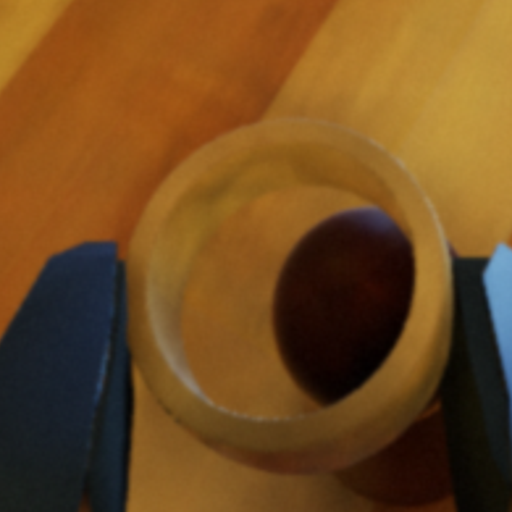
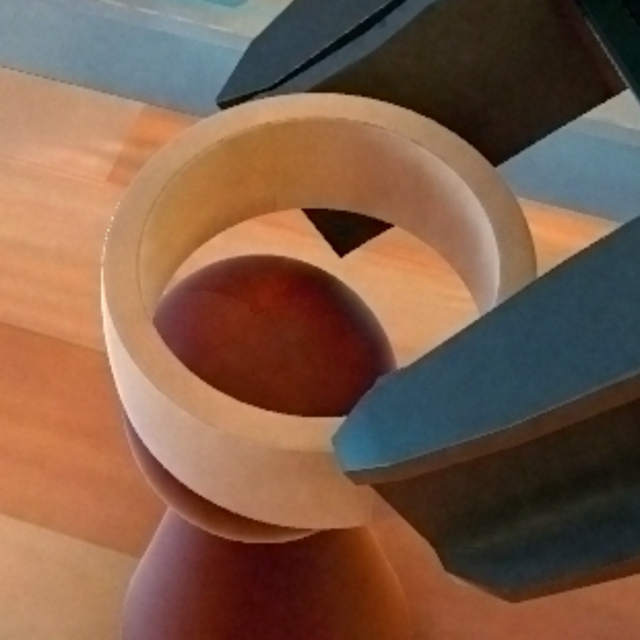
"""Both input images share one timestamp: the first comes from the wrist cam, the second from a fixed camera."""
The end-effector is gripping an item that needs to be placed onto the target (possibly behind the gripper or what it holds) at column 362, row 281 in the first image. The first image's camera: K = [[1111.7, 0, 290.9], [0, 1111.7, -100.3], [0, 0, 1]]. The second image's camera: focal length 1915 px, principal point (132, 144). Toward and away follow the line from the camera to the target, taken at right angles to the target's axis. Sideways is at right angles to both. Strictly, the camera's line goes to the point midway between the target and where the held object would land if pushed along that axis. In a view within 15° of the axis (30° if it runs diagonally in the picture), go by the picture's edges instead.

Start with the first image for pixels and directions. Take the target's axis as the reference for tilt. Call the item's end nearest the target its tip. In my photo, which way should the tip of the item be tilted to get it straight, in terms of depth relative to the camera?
Away from the camera

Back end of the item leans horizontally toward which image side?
Left

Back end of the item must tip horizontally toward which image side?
Right

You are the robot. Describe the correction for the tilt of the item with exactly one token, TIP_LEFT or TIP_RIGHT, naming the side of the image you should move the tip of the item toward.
TIP_LEFT

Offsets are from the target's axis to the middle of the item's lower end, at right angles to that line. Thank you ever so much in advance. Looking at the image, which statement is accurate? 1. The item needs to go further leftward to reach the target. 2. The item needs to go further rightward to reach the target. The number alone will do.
2

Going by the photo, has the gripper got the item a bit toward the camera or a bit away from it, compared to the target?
A bit toward the camera, 0.8 mm.
